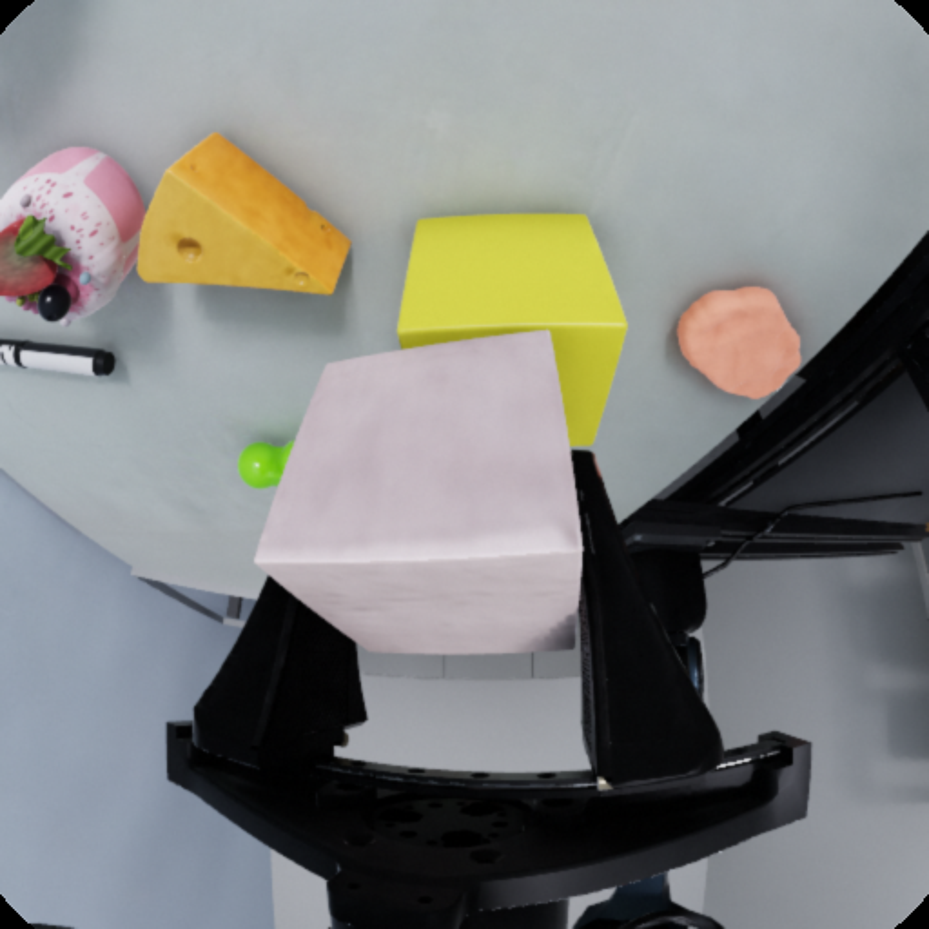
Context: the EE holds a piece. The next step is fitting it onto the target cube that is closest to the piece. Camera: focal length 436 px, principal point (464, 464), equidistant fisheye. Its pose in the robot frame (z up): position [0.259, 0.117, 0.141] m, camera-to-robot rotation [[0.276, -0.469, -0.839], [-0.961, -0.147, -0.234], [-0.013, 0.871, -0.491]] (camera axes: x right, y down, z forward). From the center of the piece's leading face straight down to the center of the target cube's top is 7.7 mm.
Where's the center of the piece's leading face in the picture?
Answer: (455, 425)
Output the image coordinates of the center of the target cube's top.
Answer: (512, 398)
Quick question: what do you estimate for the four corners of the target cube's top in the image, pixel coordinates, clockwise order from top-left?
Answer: (394, 330), (630, 324), (593, 447), (428, 452)
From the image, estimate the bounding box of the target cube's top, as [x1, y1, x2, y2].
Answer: [394, 324, 630, 452]
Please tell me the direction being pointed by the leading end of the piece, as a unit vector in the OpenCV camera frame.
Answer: [0.04, -0.77, 0.63]
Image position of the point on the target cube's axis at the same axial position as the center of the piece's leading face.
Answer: (514, 419)
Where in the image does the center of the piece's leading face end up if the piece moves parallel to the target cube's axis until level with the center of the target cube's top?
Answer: (456, 404)
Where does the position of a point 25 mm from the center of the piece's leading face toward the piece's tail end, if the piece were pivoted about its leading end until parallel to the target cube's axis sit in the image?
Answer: (453, 501)
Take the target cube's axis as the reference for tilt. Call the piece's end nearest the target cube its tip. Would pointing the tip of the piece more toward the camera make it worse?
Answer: No
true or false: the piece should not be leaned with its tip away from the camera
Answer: true
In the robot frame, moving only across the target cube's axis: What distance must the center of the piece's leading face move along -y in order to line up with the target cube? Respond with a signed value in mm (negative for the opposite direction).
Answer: 15.4
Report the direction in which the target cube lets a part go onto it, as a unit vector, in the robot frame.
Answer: [0.00, 0.00, -1.00]
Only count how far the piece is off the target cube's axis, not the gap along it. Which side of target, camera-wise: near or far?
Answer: Far.
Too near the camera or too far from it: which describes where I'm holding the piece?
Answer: Too far from it.
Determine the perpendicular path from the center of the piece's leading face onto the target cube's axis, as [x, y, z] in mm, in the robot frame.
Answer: [8.0, -15.4, 0.0]
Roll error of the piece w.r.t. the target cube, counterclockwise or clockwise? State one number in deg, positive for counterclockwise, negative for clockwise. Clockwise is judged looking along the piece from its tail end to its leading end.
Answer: 7
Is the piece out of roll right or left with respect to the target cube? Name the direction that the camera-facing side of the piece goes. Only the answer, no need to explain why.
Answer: Left
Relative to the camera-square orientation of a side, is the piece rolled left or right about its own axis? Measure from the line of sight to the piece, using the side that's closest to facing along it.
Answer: Left
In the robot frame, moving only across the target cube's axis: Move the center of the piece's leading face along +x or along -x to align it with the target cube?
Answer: +x
